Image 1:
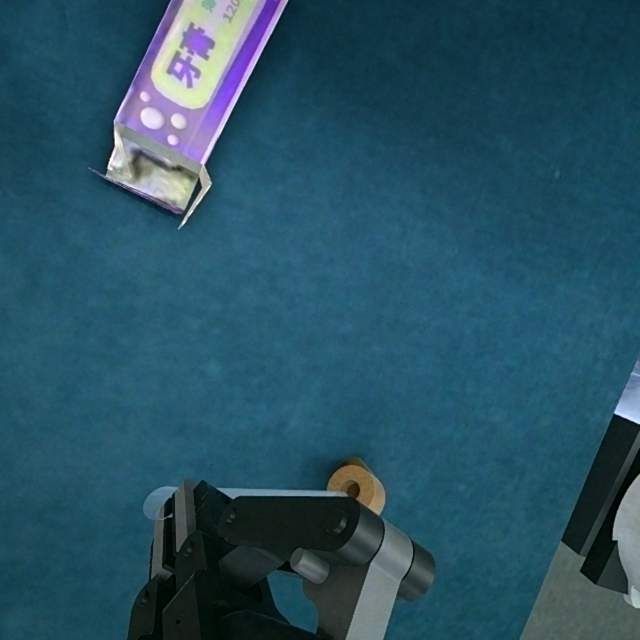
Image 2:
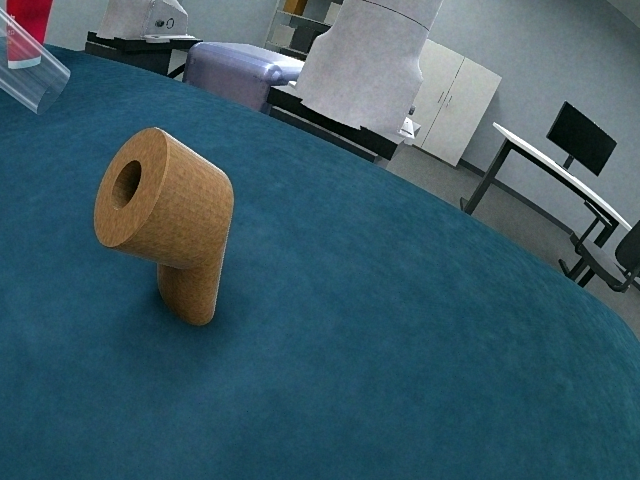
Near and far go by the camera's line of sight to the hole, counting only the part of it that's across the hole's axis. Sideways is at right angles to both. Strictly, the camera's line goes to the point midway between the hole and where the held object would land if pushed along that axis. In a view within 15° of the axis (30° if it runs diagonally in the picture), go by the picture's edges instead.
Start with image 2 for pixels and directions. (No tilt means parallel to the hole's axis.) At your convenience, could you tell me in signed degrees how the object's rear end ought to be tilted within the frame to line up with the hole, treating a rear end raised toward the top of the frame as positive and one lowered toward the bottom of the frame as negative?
-5°
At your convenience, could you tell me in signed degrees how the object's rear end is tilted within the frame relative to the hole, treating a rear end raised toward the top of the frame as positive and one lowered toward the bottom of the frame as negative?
+5°
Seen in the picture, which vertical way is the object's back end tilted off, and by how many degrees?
Up, 5°
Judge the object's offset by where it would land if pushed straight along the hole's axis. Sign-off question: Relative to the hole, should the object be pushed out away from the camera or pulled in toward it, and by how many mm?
Out away from the camera, 8.7 mm
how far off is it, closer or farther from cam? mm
closer, 8.7 mm
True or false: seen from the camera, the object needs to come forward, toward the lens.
False
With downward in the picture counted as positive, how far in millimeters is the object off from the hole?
-10.5 mm
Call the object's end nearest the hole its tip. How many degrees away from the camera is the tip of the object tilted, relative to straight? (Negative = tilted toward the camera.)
10°
